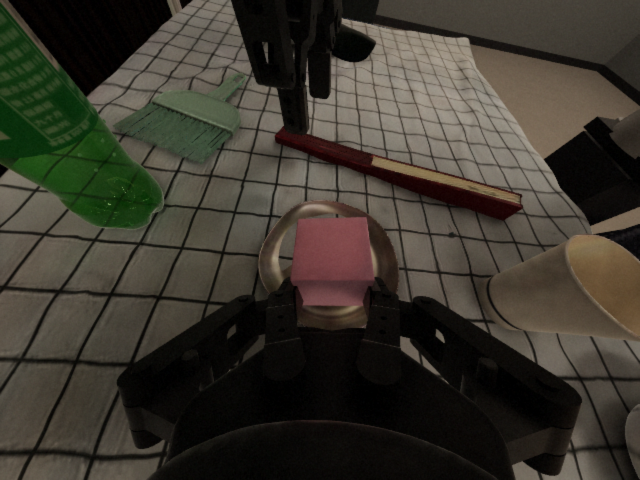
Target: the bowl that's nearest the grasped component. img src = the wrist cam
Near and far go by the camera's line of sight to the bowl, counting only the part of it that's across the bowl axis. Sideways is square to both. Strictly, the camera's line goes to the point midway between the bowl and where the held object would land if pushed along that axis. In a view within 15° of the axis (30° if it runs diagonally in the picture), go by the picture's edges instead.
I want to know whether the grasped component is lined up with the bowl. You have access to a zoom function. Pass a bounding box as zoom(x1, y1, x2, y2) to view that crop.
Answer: zoom(150, 120, 500, 470)
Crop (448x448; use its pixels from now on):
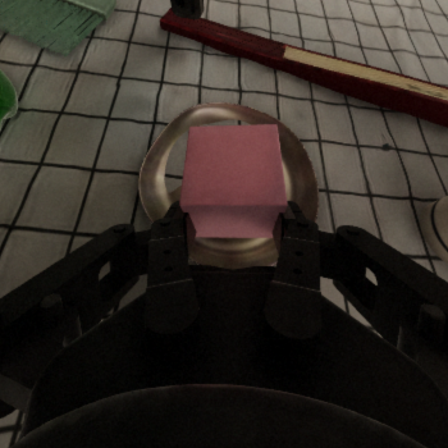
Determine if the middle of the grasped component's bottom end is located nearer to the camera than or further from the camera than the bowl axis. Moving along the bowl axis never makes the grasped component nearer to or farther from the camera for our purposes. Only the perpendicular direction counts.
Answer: nearer
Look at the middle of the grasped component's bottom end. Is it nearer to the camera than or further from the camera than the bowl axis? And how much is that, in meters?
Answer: nearer, 0.0231 m
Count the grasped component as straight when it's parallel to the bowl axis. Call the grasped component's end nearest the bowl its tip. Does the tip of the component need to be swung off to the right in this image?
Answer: No.
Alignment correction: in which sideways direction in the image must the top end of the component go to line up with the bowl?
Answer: Right
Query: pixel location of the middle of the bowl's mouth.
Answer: (230, 173)
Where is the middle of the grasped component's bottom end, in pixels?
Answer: (233, 200)
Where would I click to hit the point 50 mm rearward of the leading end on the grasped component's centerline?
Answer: (232, 159)
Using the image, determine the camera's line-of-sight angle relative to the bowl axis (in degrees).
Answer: 25°
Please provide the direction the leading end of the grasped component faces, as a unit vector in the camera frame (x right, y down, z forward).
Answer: [0.06, 0.58, 0.81]
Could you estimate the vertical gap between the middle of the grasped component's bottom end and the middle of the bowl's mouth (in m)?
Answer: 0.0137 m
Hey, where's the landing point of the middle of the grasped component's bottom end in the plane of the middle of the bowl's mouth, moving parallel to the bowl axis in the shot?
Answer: (230, 206)
